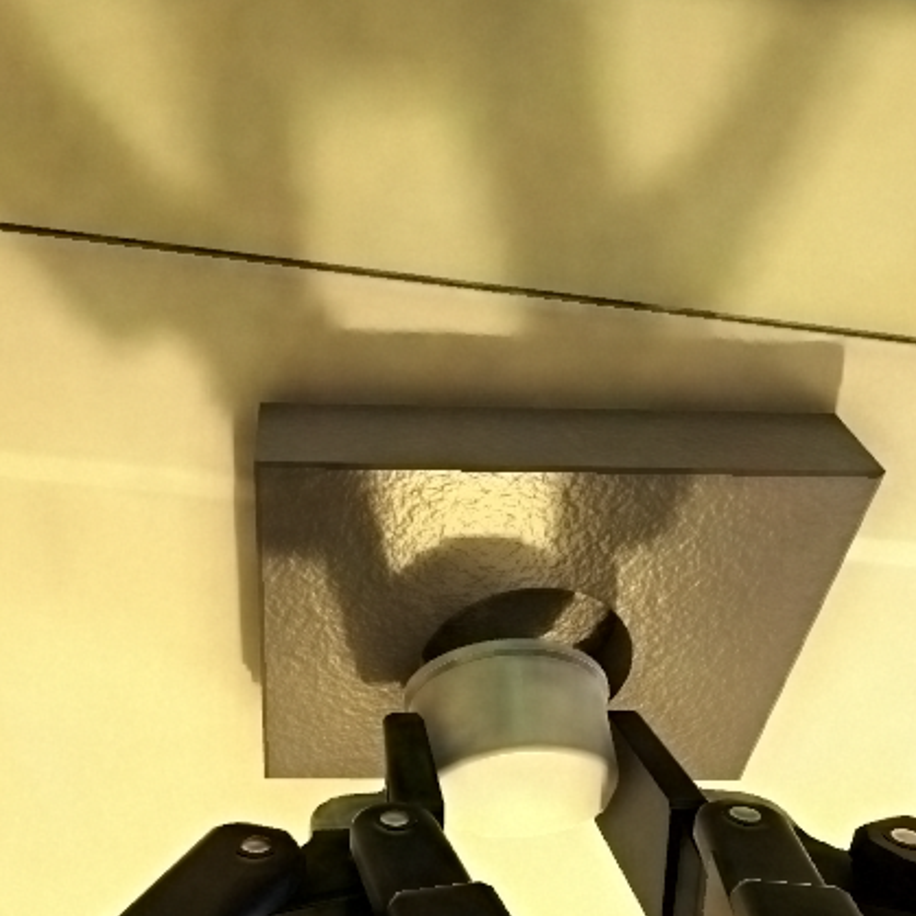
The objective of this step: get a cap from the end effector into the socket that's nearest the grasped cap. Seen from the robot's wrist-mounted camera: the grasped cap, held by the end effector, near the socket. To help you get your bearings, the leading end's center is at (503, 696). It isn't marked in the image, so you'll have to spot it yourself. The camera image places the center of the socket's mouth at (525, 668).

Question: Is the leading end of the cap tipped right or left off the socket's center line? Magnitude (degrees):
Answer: 4° right
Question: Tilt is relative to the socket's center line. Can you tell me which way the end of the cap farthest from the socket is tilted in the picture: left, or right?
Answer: Left
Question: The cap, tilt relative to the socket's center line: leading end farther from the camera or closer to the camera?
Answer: closer
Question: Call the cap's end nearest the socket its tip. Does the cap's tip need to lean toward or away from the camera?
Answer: It needs to lean away from the camera.
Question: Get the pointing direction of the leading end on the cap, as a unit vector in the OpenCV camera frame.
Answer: [-0.01, -0.78, 0.63]
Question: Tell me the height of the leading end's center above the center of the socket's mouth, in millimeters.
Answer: 6.2
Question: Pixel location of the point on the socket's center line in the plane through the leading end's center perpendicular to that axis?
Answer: (531, 692)
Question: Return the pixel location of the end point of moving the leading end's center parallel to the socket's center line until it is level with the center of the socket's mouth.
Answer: (498, 672)
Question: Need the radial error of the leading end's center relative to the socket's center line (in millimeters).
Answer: 5.1
